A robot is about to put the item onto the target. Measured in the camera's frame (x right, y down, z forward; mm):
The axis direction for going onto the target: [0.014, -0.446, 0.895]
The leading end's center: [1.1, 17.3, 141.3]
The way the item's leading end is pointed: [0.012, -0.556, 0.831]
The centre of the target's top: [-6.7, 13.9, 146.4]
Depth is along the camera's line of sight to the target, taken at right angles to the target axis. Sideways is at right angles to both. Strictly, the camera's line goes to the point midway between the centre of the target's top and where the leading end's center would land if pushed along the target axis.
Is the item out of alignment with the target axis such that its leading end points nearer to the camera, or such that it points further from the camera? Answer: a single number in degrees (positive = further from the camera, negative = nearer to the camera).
-7.3
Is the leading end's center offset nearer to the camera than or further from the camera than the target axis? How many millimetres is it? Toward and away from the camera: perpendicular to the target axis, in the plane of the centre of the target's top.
0.4 mm further
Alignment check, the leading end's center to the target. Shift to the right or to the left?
left
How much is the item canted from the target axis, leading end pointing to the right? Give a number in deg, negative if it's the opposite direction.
-0.5
